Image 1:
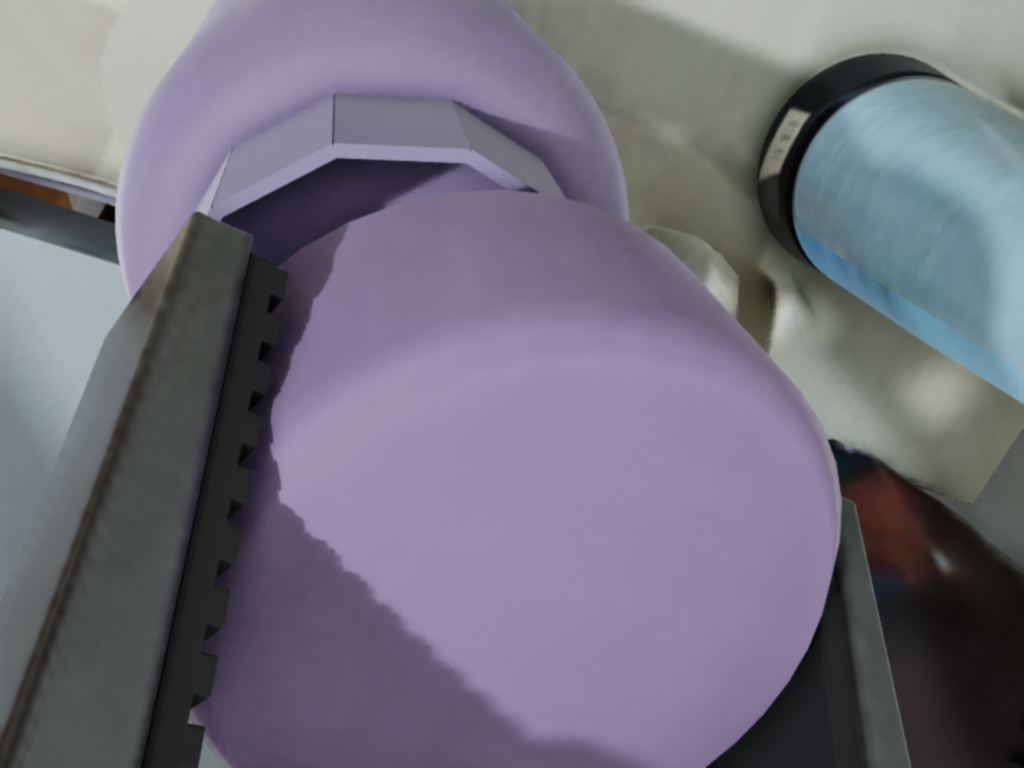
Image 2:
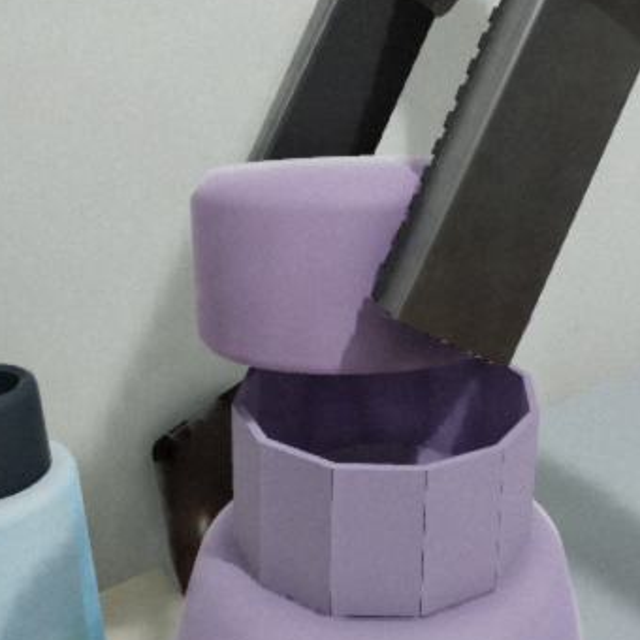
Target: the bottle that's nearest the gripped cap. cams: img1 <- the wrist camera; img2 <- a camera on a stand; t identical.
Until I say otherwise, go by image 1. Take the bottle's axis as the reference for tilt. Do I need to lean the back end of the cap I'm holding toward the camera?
Yes.

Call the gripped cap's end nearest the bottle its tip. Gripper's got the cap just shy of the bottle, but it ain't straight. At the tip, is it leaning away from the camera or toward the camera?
Toward

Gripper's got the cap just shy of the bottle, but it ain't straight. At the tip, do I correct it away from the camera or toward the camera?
Away

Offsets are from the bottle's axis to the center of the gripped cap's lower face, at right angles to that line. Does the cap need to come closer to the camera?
Yes.

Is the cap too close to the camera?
No.

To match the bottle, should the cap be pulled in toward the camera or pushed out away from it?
Pulled in

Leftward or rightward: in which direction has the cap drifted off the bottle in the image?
Rightward

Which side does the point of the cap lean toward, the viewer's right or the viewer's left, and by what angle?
The viewer's left, 6°
